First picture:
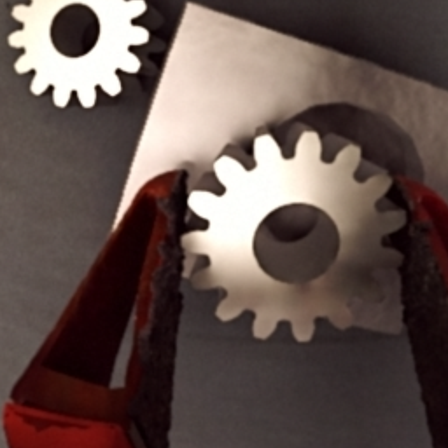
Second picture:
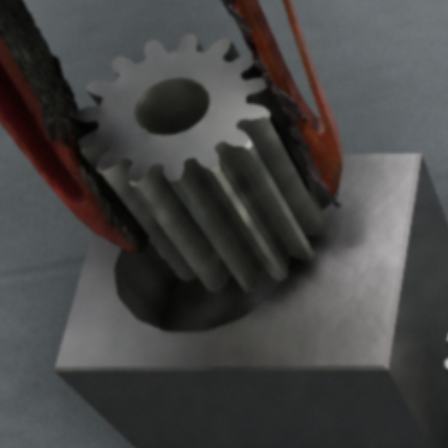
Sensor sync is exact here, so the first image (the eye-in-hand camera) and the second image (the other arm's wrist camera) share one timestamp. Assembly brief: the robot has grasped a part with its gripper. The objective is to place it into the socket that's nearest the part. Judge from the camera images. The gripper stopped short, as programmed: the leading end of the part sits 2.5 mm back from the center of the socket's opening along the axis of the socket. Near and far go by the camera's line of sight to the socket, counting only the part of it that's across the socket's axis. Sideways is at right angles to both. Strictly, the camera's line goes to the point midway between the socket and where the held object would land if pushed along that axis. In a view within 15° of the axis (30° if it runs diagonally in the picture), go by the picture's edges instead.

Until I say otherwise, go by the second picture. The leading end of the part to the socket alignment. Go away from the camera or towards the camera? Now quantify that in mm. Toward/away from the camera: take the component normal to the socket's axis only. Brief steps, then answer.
The second picture: leading end at [245, 223], socket at [202, 259]
The first picture: leading end at [286, 211], socket at [339, 191]
Let g be the gap along the axis, d the offset away from the second picture's camera, and s the offset to the right in the second picture
s ≈ 13.5 mm
In the second picture it looks 2.0 mm out along the axis: 0.83 g + 0.56 d - 0.02 s = 2.0
In the first picture it looks -4.5 mm out along the axis: 0.27 g + 0.88 d - 0.4 s = -4.5
Solving: g = 2.6 mm, d = 0.2 mm
=> towards, 0.2 mm
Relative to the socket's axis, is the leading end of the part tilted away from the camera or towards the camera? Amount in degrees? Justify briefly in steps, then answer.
If it were straight, the part would be seen about 57° from end-on
It's seen about 56° from end-on
Its rear end leans 57 - 56 = 1° towards the camera, so its leading end points away from the camera
=> away, 1 deg
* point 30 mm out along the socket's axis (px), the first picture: [369, 224]
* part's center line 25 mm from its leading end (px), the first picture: [296, 243]
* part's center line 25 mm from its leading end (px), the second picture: [173, 108]
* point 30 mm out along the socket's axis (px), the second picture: [106, 124]
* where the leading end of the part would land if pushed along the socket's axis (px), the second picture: [252, 233]
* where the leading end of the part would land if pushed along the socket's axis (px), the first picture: [285, 209]
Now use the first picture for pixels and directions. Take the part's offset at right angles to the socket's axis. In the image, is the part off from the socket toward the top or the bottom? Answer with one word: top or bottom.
bottom
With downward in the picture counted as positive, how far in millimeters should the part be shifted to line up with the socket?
-4.1 mm
